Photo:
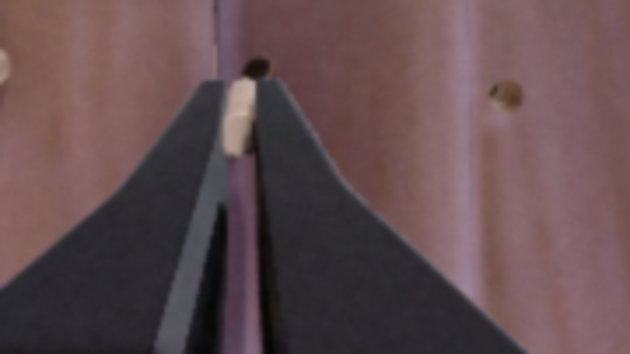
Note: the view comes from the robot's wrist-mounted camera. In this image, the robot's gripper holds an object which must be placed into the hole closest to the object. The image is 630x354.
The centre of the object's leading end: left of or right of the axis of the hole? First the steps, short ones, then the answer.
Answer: Leading end at (244, 96), hole at (259, 75)
Gap along the axis ≈ 2.5 mm
Pushed straight in, it lands at (244, 93)
Its miss has a component of 15.6 px left
Scale that way ≈ 6.41 px/mm
Offset = 15.6 / 6.41 = 2.4 mm
Final answer: left
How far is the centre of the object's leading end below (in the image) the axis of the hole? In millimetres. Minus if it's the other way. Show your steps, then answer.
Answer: Leading end at (244, 96), hole at (259, 75)
Gap along the axis ≈ 2.5 mm
Pushed straight in, it lands at (244, 93)
Its miss has a component of 18.3 px down in the image
Scale that way ≈ 6.43 px/mm
Offset = 18.3 / 6.43 = 2.8 mm
Final answer: 2.8
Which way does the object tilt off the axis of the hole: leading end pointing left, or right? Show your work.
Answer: Leading end at (244, 96)
30 mm back along its center line: (239, 135)
If it were straight, that would be at (258, 140)
The difference has a component of 18.8 px left
At about 8.43 px/mm, that's 18.8 / 8.43 = 2.2 mm
Its tail end leans asin(2.2 / 30) = 4° that way, so its leading end points right
Final answer: right
